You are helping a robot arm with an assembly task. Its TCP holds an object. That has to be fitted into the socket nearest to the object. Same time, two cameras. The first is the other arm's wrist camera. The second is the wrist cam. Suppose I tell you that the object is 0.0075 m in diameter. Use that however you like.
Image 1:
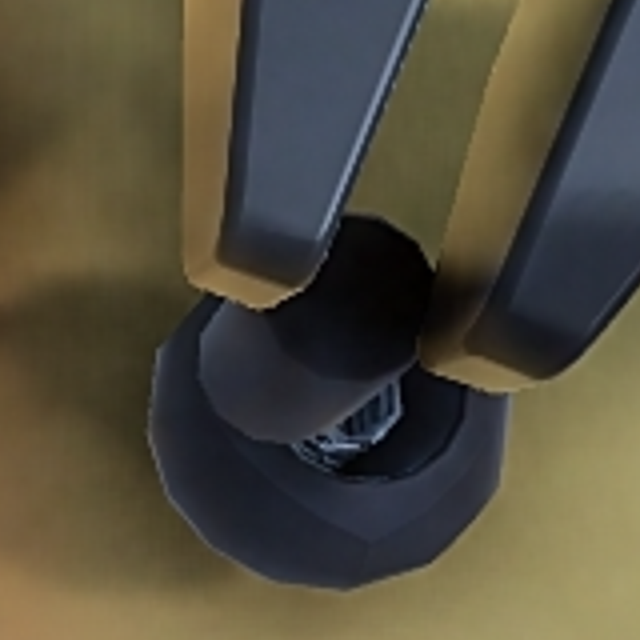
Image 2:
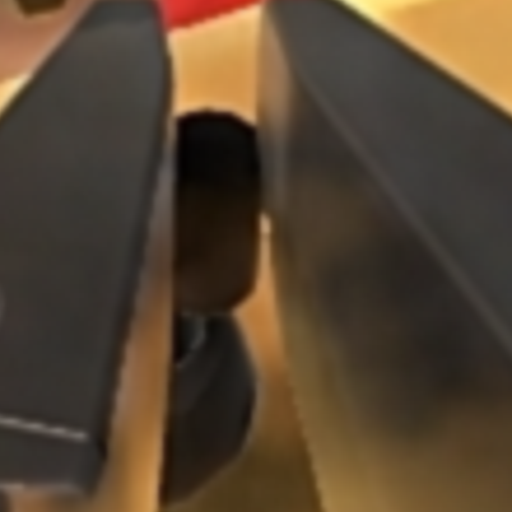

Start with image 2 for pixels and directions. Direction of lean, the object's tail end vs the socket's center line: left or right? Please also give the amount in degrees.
0°
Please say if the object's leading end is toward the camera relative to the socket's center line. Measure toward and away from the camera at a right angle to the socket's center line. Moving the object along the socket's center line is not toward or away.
no
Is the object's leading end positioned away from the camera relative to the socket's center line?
yes
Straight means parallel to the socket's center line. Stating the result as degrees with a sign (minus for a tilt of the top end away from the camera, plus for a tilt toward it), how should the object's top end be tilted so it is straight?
-2°
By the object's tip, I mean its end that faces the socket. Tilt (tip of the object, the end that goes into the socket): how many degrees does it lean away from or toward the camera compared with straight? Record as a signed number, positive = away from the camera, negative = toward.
2°
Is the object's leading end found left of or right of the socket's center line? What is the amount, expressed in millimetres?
right, 5 mm
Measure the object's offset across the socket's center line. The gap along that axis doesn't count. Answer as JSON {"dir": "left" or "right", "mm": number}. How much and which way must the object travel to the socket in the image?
{"dir": "left", "mm": 5}
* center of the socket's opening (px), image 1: [365, 384]
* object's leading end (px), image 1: [276, 367]
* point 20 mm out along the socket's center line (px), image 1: [503, 281]
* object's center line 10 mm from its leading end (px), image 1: [334, 310]
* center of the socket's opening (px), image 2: [134, 321]
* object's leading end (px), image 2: [202, 278]
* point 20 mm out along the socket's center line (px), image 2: [137, 99]
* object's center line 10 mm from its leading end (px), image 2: [207, 174]
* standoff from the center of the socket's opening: 3 mm
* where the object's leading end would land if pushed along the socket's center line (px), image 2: [201, 303]
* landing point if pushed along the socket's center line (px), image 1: [263, 378]
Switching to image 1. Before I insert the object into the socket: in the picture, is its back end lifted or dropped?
Lifted
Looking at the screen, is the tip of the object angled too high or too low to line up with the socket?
Too low
